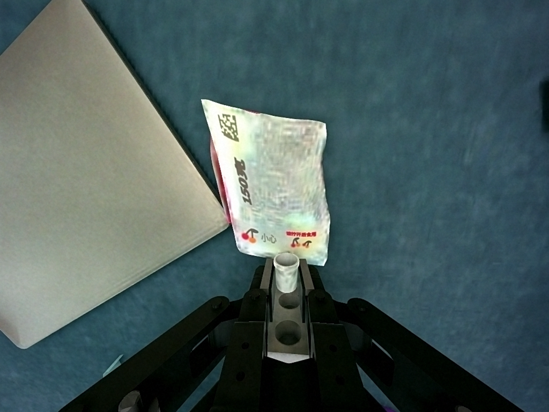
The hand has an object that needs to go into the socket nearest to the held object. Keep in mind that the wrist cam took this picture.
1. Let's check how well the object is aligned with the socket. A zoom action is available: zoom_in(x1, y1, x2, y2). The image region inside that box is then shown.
zoom_in(220, 250, 370, 400)
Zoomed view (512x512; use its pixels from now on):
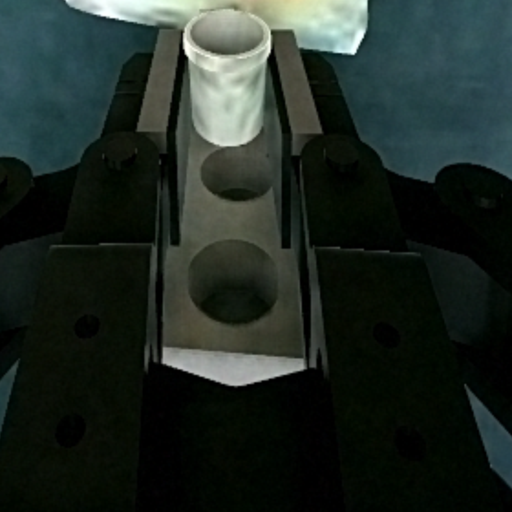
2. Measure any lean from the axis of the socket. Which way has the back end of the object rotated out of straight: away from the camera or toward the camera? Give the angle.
Toward the camera, 5°
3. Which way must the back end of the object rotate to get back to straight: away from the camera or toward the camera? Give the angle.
Away from the camera, 5°
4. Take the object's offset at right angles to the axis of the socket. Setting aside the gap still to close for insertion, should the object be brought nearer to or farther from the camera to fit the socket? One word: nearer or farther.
nearer
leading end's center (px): (227, 123)
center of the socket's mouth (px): (233, 278)
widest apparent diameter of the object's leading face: 70 px
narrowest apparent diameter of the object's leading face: 51 px
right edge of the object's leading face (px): (263, 124)
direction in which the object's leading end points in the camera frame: [0.03, 0.96, 0.28]
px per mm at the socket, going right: 4.9
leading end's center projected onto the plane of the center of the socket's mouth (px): (231, 241)
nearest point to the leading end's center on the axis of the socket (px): (229, 154)
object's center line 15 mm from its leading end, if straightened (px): (225, 58)
